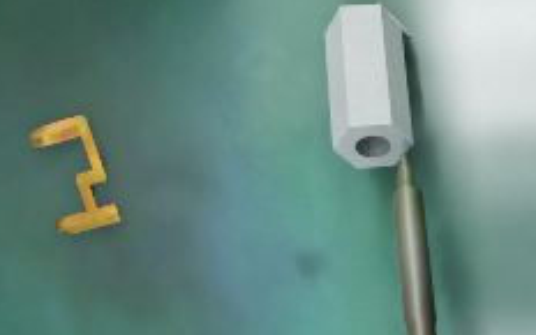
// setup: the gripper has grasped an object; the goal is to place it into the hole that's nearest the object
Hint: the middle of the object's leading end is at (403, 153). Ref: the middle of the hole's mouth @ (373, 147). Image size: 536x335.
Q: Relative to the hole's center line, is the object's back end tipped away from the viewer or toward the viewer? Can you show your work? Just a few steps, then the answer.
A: If it were straight, the object would be seen about 55° from end-on
It's seen about 60° from end-on
Its back end leans 60 - 55 = 5° away from the viewer, so its leading end points toward the viewer
So: away
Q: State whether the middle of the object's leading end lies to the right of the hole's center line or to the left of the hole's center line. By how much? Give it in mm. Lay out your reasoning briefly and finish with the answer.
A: Leading end at (403, 153), hole at (373, 147)
Gap along the axis ≈ 2.6 mm
Pushed straight in, it lands at (402, 144)
Its miss has a component of 29.2 px to the right
Scale that way ≈ 3.8 px/mm
Offset = 29.2 / 3.8 = 7.7 mm
So: 7.7 mm right
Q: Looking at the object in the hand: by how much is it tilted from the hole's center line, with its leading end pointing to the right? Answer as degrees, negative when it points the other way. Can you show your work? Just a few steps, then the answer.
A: Leading end at (403, 153)
30 mm back along its center line: (414, 260)
If it were straight, that would be at (413, 256)
The difference has a component of 0.7 px to the right
At about 3.94 px/mm, that's 0.7 / 3.94 = 0.2 mm
Its back end leans asin(0.2 / 30) = 0° that way
So: 0
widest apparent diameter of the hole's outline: 36 px
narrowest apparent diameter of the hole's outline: 22 px
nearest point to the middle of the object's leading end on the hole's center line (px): (373, 155)
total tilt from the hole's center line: 5 degrees
